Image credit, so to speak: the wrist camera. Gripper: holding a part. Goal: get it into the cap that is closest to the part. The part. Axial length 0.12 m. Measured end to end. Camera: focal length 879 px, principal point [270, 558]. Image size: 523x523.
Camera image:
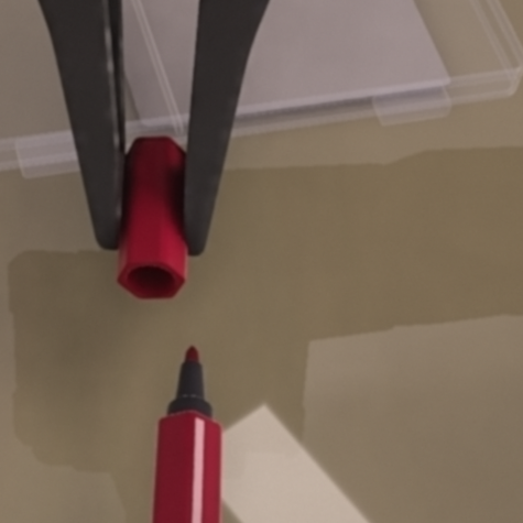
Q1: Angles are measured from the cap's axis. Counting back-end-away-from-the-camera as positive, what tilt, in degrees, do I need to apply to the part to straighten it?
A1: 10.4 degrees

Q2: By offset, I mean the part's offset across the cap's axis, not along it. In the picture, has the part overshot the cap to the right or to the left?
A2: It has overshot to the right.
